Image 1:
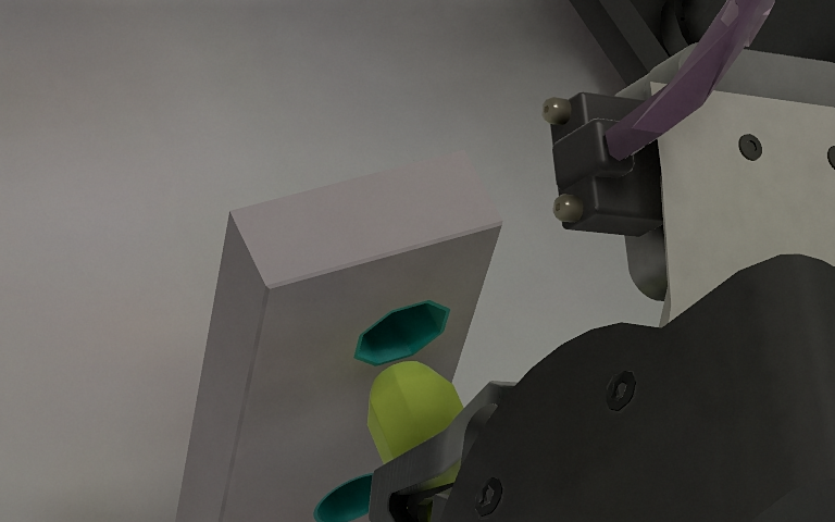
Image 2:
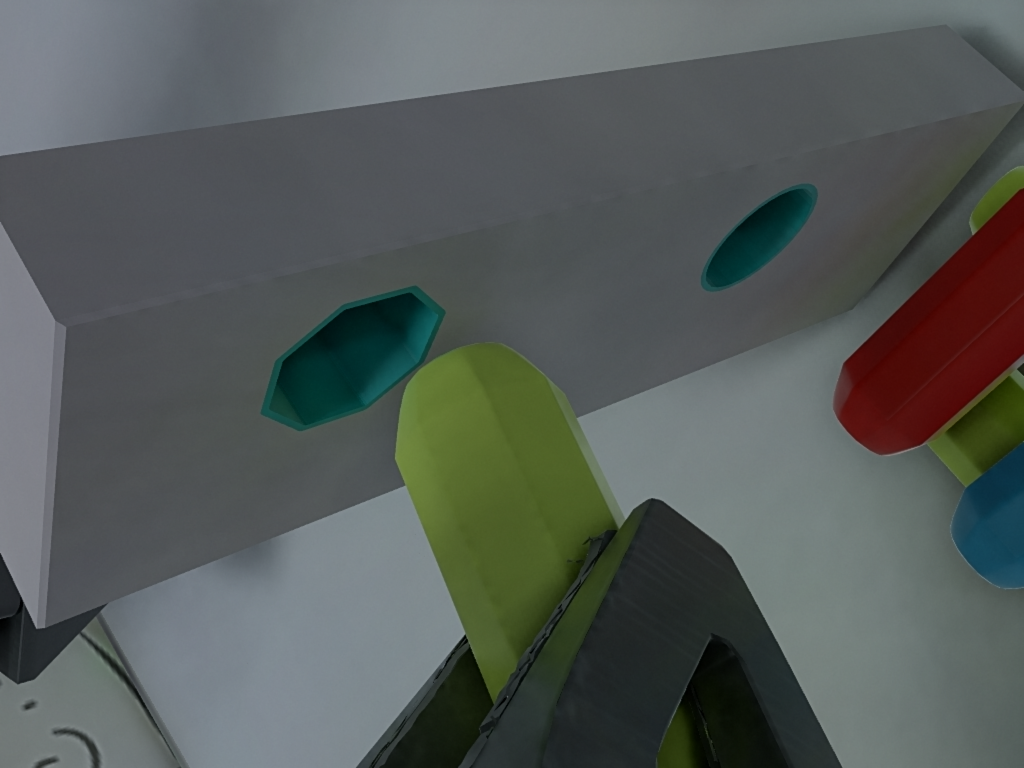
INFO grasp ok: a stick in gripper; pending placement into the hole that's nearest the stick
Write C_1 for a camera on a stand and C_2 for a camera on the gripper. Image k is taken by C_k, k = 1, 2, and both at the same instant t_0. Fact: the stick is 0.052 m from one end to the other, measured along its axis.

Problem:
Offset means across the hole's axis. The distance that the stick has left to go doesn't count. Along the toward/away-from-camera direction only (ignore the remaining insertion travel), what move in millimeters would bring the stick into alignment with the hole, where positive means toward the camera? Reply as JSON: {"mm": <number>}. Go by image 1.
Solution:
{"mm": 9.7}

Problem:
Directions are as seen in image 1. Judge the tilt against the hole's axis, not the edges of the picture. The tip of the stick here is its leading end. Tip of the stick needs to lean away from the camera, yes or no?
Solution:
No

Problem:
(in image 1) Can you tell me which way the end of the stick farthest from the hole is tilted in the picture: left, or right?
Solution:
Left

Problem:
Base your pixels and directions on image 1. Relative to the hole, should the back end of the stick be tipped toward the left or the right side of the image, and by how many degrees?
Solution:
Toward the right side, 3 degrees

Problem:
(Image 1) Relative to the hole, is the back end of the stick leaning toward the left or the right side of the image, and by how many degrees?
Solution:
Toward the left side, 3 degrees

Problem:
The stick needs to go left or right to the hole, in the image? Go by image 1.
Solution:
Right

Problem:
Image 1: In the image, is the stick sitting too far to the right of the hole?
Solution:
No
